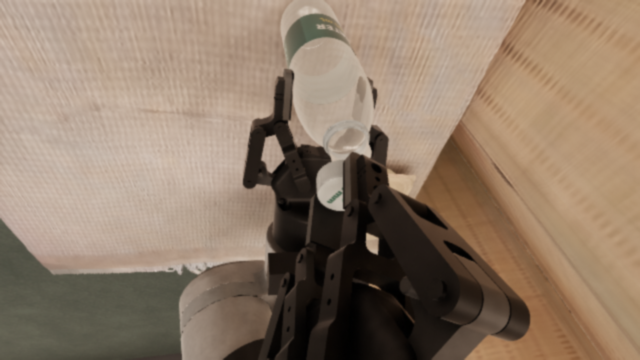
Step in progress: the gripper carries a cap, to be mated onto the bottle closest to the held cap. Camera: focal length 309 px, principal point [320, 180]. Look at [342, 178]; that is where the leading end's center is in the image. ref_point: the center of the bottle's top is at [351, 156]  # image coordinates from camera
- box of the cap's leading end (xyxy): [316, 159, 368, 195]
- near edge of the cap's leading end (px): [336, 159]
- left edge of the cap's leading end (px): [317, 183]
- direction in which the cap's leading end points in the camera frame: [0.01, -0.72, 0.70]
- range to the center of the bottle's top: 19.9 cm
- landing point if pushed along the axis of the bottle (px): [336, 157]
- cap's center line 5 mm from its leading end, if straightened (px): [344, 184]
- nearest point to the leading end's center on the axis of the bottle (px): [358, 177]
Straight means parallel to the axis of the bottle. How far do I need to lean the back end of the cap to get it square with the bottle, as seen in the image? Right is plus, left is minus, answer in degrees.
7.9°
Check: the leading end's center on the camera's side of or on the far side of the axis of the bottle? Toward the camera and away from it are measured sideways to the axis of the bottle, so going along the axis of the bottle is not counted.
camera's side
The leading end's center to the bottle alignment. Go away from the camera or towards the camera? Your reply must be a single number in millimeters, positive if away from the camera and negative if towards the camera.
3.0
